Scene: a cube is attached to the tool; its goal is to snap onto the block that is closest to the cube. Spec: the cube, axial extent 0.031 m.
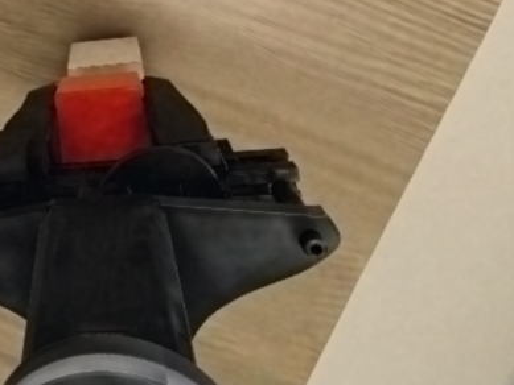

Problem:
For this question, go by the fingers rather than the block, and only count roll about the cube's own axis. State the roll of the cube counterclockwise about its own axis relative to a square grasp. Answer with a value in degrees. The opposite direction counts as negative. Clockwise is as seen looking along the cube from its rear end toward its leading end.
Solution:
0
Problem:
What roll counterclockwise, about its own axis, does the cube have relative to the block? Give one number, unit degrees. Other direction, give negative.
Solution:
-1
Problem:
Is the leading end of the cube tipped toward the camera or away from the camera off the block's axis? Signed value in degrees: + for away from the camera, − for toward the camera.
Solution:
14
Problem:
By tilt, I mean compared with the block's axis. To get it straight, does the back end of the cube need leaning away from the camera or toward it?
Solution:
Away from the camera
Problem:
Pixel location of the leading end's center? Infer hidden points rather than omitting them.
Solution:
[104, 112]
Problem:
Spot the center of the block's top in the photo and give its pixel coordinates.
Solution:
[109, 98]
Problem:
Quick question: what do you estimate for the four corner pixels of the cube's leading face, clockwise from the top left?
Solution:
[61, 76], [137, 70], [148, 149], [70, 154]
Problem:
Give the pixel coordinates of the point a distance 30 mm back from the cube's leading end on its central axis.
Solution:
[103, 135]
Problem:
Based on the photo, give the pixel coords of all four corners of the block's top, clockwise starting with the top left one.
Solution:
[66, 68], [142, 60], [151, 128], [76, 134]
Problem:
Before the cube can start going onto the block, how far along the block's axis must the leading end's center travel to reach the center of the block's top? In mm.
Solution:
11.3 mm
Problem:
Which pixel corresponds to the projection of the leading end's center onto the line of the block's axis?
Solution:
[110, 112]
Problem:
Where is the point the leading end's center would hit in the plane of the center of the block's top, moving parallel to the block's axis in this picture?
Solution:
[103, 98]
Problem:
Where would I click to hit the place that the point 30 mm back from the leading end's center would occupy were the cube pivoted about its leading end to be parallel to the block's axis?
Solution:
[106, 157]
